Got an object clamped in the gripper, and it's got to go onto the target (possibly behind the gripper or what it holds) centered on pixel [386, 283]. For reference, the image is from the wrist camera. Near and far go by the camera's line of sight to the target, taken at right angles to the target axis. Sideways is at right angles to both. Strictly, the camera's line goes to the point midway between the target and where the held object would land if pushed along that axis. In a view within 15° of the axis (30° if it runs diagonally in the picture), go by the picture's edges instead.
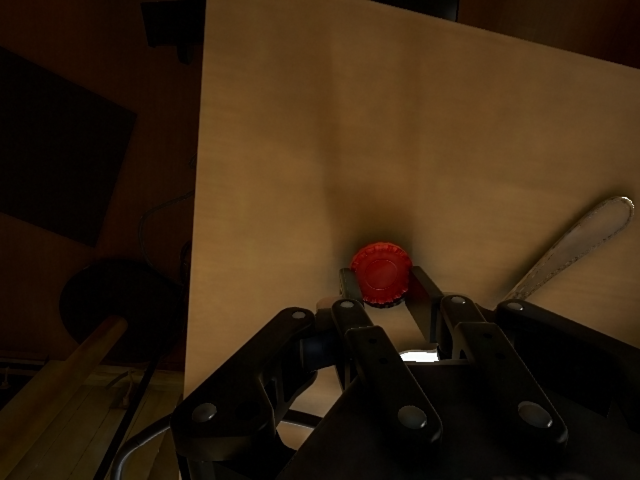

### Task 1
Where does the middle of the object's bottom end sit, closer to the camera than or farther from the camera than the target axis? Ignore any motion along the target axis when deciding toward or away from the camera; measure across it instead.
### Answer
closer
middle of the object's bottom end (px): (379, 271)
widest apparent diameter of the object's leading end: 63 px
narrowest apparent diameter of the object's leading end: 56 px
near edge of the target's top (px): (373, 259)
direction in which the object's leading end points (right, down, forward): [-0.04, -0.32, 0.95]
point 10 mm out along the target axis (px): (391, 293)
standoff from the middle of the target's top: 3 mm
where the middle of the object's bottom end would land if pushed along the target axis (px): (378, 268)
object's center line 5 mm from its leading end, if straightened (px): (382, 275)
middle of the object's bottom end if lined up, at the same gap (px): (387, 286)
